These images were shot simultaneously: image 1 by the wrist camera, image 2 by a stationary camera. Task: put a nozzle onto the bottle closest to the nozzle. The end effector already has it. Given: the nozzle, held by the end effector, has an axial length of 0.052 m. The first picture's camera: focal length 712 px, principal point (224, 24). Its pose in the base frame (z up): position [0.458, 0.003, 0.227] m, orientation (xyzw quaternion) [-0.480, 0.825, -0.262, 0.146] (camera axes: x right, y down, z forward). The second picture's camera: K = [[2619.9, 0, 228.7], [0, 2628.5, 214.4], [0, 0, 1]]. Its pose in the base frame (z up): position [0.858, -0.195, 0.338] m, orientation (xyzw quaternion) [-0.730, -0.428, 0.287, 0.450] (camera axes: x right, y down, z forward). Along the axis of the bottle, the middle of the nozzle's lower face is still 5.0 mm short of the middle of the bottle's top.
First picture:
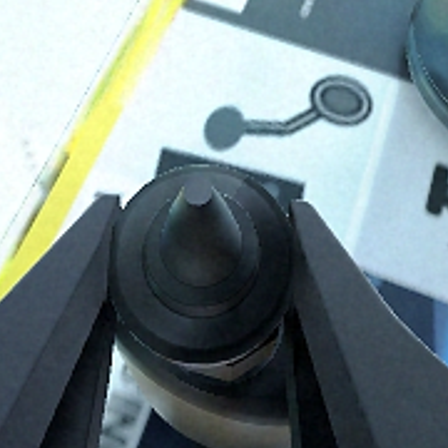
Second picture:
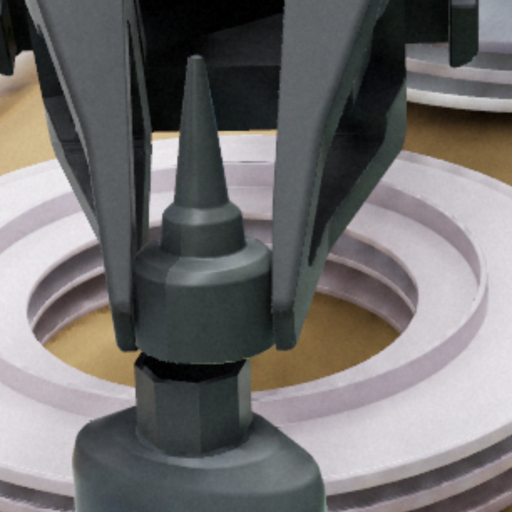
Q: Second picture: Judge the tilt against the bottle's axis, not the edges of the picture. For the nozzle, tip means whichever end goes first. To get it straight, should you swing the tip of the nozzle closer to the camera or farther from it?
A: farther

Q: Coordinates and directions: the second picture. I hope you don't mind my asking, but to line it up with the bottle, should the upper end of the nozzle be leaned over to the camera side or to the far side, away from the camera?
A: Camera side

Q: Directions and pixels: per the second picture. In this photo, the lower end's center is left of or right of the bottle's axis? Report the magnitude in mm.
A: right, 2.8 mm

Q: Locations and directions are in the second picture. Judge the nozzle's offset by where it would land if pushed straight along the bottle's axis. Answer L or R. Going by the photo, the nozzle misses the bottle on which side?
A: R

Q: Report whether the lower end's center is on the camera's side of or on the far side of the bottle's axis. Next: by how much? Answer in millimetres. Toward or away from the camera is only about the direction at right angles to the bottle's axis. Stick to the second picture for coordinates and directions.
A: camera's side, 2.1 mm

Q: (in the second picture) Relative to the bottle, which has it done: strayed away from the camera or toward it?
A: toward

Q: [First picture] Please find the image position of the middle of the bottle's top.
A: (222, 294)

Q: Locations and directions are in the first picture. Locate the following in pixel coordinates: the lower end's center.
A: (203, 273)

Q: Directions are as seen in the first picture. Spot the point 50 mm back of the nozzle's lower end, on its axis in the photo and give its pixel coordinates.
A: (198, 196)

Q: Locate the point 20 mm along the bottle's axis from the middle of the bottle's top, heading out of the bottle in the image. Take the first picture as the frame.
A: (223, 255)

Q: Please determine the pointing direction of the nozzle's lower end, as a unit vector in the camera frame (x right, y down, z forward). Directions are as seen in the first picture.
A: [-0.02, 0.45, 0.89]

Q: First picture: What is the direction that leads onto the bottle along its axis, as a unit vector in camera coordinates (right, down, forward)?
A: [-0.01, 0.57, 0.82]

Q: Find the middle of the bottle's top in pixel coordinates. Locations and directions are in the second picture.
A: (191, 358)

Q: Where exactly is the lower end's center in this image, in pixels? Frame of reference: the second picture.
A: (206, 339)

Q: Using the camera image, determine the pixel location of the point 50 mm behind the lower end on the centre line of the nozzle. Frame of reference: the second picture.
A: (196, 68)

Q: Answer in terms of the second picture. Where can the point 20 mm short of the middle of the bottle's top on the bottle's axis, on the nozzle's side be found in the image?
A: (187, 259)

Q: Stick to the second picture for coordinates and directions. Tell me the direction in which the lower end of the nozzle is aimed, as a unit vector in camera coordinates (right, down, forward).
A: [0.03, 0.95, 0.30]

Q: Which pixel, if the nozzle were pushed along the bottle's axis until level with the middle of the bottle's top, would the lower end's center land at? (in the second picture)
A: (207, 363)

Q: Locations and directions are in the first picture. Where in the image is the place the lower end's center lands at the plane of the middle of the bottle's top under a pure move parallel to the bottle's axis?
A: (203, 282)

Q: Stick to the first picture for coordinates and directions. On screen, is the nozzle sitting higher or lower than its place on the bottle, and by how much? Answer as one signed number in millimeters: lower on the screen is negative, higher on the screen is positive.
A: +1.9 mm

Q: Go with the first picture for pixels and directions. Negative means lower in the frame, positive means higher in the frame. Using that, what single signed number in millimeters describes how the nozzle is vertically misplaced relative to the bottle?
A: +1.9 mm
